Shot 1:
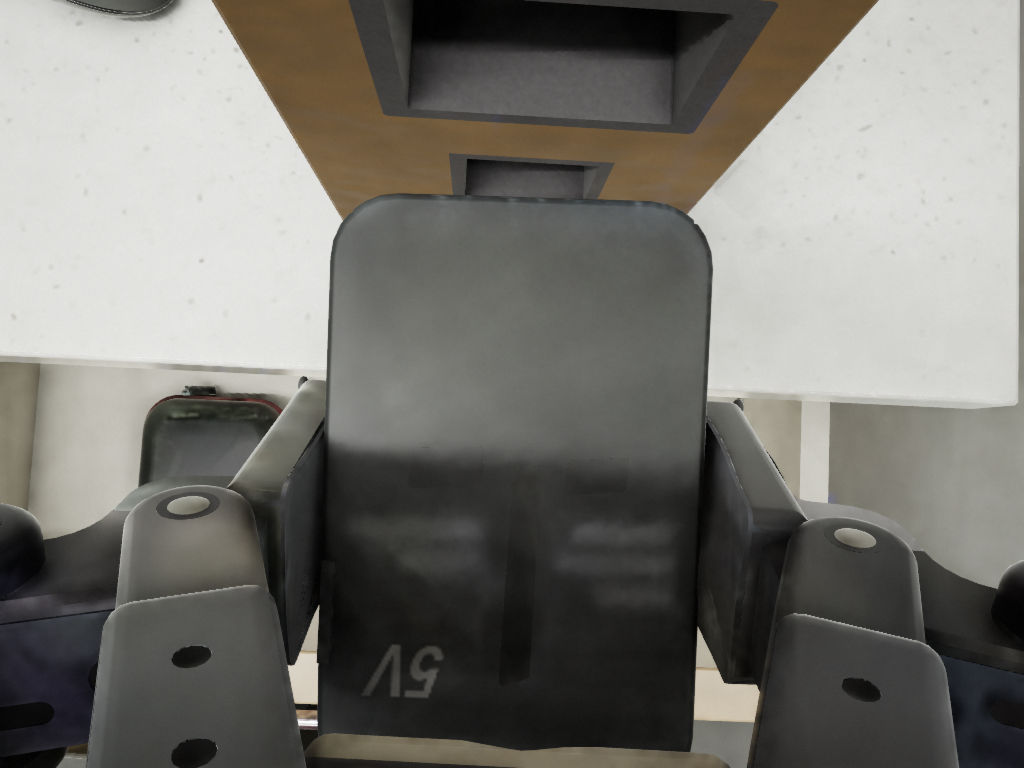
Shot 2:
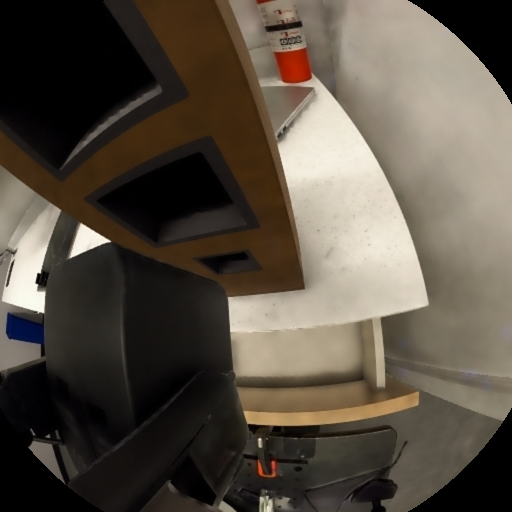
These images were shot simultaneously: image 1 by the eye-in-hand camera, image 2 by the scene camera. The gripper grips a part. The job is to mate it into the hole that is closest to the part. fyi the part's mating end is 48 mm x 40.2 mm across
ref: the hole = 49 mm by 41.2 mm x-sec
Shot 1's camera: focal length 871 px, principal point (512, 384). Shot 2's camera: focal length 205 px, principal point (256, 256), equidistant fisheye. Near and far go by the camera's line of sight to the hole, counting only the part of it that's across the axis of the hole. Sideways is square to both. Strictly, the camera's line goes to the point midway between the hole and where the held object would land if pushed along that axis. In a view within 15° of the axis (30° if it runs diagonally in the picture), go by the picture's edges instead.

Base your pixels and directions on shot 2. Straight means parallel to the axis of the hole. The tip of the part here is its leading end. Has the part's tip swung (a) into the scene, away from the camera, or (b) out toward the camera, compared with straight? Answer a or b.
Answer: b
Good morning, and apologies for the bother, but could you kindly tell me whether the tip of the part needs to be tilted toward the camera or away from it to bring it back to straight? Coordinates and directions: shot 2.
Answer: Away
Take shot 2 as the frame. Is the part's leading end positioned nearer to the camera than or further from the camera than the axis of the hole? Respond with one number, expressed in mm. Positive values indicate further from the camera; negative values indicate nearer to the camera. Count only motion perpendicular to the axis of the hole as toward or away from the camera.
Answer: -4.6
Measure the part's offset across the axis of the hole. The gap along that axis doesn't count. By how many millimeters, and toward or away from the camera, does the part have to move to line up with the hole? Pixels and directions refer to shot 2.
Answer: 4.6 mm away from the camera.
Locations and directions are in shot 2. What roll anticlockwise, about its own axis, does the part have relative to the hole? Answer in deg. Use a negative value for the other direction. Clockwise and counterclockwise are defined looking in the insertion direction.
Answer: +1
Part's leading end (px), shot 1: (524, 218)
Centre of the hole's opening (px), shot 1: (548, 68)
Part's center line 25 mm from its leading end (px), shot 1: (517, 389)
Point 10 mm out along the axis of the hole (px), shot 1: (546, 128)
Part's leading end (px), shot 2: (131, 271)
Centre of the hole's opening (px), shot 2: (170, 211)
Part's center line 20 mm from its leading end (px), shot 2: (130, 339)
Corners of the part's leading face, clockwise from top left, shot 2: (51, 264), (117, 234), (218, 276), (137, 286)
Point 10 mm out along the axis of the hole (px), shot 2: (166, 233)
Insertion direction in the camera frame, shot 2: [-0.04, -0.92, 0.39]
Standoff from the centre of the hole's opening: 27.5 mm
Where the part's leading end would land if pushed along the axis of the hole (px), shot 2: (148, 198)
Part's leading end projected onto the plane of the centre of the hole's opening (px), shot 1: (532, 36)
